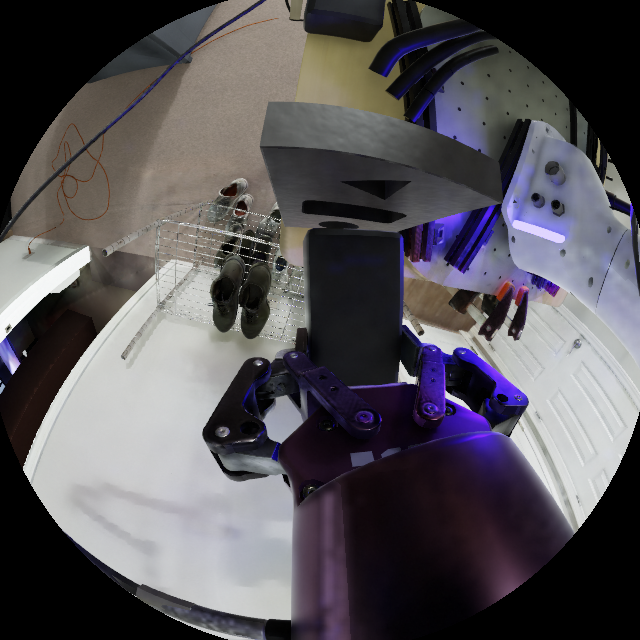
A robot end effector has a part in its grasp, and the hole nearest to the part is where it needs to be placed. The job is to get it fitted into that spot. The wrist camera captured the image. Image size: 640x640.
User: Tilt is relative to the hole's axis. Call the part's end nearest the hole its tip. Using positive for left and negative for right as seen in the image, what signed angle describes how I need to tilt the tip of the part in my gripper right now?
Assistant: -5.5°
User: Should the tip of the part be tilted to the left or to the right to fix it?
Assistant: The tip should be tilted to the right.
